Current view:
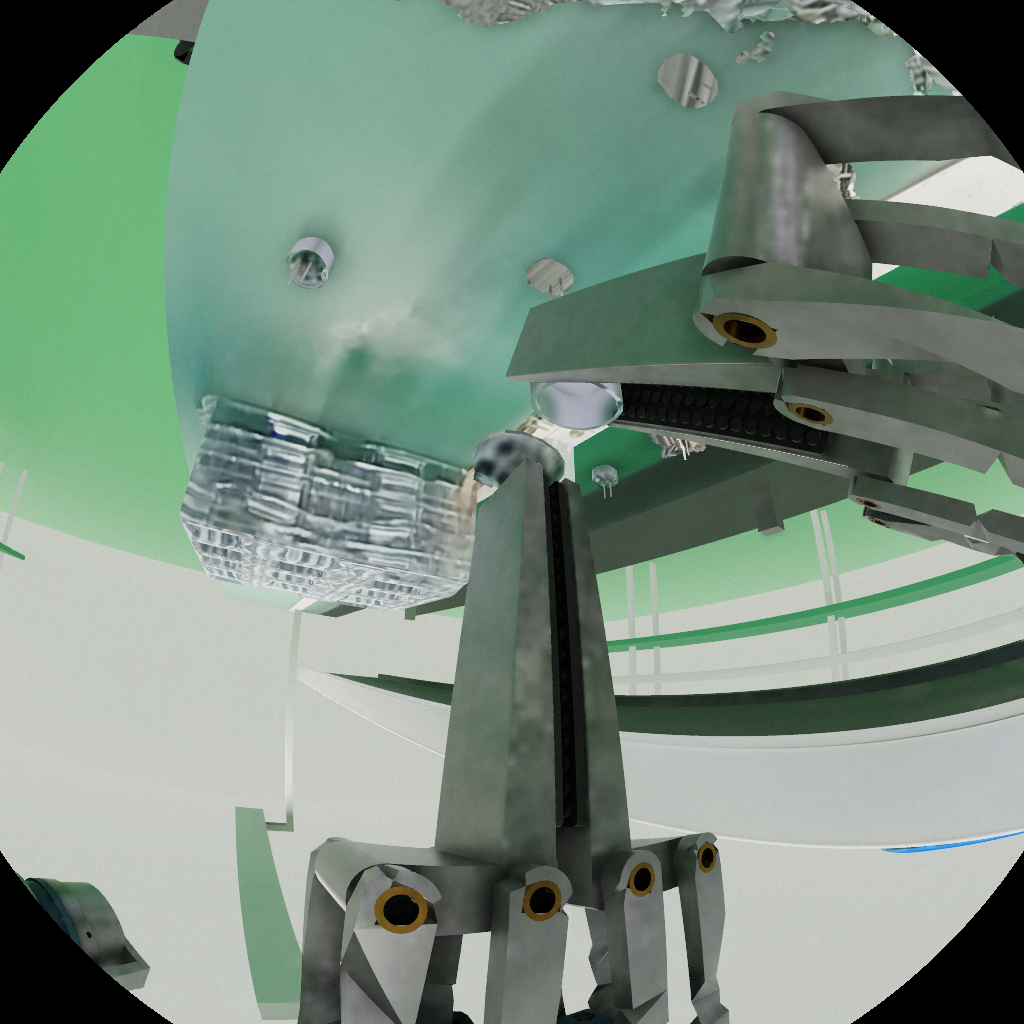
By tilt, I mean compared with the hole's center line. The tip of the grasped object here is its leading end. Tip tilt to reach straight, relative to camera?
18° toward the camera.
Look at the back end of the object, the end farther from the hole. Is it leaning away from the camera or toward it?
Toward it
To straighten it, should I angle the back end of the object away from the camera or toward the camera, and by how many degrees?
Away from the camera, 18 degrees
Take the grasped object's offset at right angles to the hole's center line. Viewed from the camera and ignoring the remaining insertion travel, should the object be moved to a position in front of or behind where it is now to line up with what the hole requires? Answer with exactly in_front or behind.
behind
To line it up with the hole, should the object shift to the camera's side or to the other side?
the other side
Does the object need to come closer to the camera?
No.
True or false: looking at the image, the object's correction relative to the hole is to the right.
True
